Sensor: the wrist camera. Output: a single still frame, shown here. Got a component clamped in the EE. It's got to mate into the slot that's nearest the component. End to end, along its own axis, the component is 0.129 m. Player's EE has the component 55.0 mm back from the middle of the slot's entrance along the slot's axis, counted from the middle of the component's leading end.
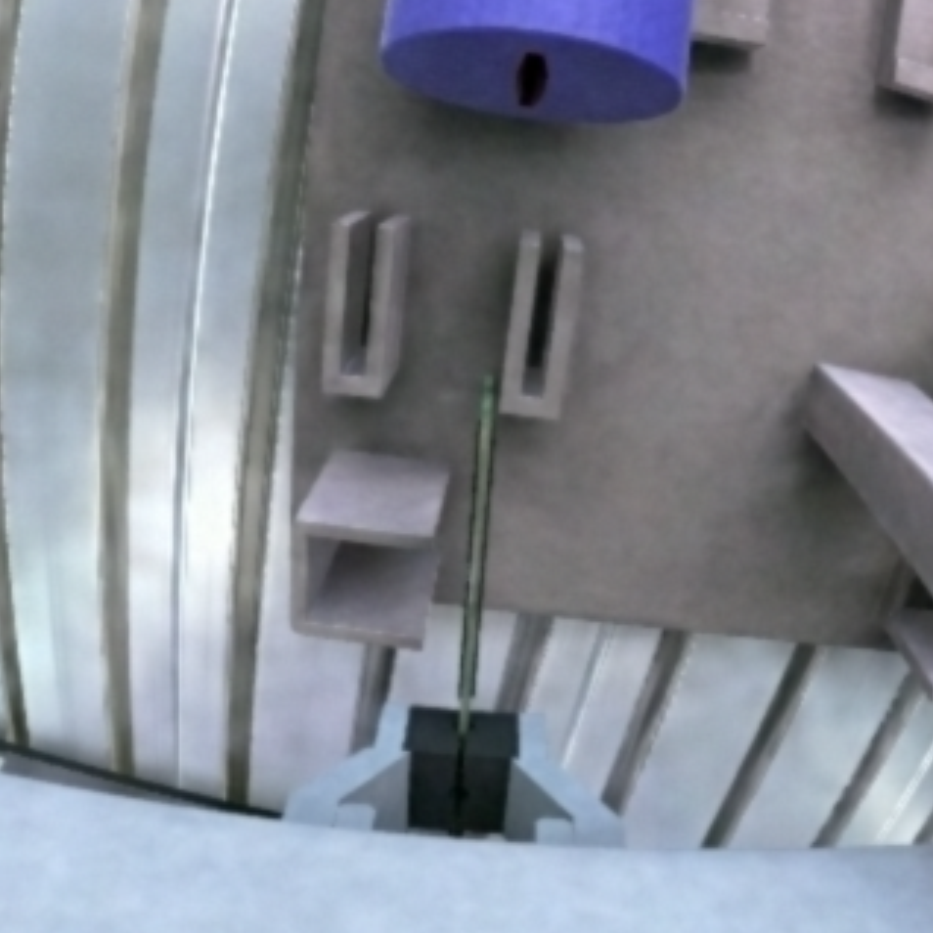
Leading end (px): x=488, y=395
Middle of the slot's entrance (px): x=531, y=82
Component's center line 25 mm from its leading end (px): x=478, y=532
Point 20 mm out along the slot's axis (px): x=517, y=193
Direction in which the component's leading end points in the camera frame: [0.06, -0.93, -0.36]
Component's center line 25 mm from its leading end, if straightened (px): x=469, y=539
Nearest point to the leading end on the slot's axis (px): x=490, y=395
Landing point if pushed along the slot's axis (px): x=528, y=79

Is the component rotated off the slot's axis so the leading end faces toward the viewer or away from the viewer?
Toward

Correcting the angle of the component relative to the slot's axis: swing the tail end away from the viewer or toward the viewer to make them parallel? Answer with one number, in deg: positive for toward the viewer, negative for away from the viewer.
10.3

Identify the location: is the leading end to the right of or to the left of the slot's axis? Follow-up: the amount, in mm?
0.4 mm left

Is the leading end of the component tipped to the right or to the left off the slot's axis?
Left

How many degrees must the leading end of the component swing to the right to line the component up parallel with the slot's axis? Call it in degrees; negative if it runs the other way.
3.3

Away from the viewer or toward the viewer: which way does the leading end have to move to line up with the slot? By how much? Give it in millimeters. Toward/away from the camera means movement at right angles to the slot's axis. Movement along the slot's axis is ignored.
1.8 mm away
